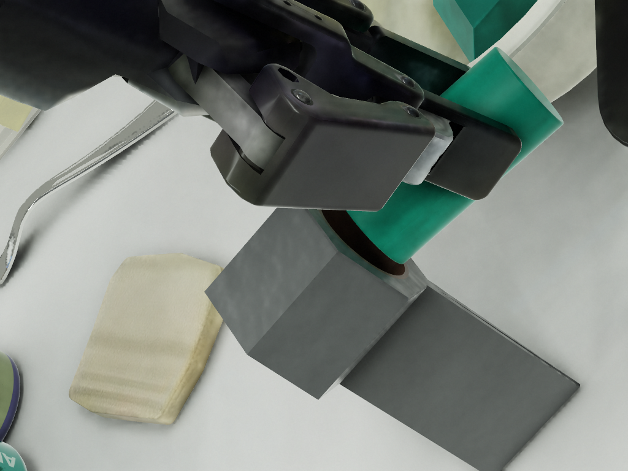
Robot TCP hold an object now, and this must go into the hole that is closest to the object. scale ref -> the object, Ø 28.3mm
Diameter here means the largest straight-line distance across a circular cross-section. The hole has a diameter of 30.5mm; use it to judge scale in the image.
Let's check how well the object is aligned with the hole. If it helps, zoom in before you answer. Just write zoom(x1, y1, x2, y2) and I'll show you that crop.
zoom(300, 30, 620, 350)
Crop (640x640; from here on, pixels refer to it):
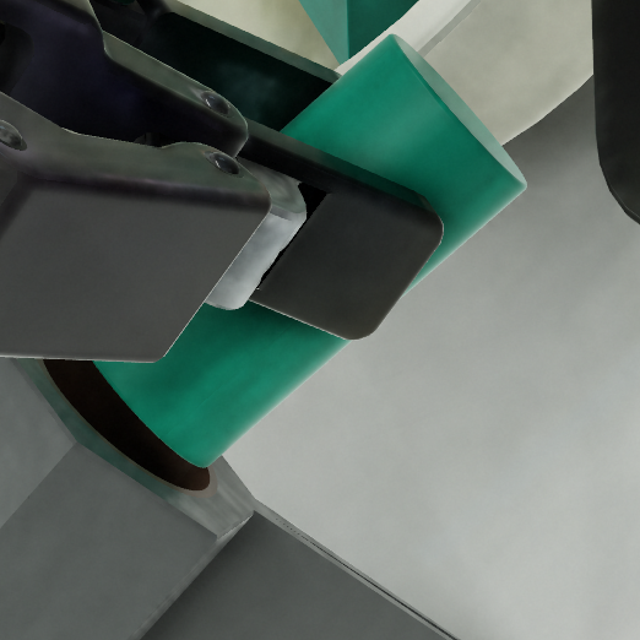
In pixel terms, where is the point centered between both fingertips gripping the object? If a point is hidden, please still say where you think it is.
[363, 207]
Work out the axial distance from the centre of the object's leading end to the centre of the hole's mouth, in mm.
3.6
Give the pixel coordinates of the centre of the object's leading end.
[138, 392]
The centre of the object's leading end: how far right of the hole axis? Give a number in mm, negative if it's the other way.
-0.7
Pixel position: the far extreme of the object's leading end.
[149, 378]
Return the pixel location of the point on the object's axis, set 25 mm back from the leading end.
[272, 274]
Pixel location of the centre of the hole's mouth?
[126, 414]
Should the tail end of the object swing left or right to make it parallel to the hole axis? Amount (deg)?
7° left
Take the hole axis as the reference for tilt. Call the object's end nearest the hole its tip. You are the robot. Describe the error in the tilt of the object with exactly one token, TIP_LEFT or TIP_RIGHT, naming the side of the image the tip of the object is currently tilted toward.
TIP_LEFT
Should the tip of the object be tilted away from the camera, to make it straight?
Yes
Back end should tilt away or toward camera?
toward
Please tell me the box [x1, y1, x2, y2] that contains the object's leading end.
[70, 315, 206, 469]
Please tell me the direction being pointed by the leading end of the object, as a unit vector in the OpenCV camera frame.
[-0.74, 0.65, 0.19]
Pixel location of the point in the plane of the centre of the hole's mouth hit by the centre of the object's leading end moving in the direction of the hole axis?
[122, 411]
